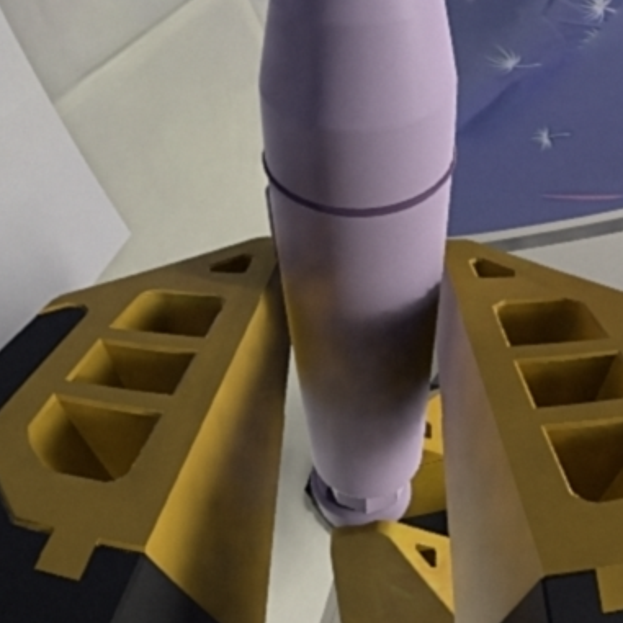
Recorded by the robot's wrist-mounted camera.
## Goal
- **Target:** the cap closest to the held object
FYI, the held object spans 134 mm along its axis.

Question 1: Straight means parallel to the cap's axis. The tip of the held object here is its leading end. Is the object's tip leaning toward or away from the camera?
It's leaning away from the camera.
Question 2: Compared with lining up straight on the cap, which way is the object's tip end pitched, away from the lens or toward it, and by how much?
Away from the lens, 2.8°
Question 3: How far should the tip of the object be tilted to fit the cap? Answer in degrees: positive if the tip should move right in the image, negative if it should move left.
+5.3°
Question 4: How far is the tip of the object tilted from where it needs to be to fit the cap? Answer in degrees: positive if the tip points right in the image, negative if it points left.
-5.3°
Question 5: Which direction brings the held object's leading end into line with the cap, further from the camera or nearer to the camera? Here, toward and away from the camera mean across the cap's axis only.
further
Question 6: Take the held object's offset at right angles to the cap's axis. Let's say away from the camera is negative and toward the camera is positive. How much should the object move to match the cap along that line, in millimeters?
-2.8 mm
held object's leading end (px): [367, 479]
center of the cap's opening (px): [358, 473]
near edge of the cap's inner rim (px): [368, 508]
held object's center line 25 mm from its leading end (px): [366, 427]
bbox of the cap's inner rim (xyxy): [316, 439, 400, 510]
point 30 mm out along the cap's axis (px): [337, 406]
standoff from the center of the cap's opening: 1.8 mm
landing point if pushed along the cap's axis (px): [368, 482]
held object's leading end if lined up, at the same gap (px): [357, 470]
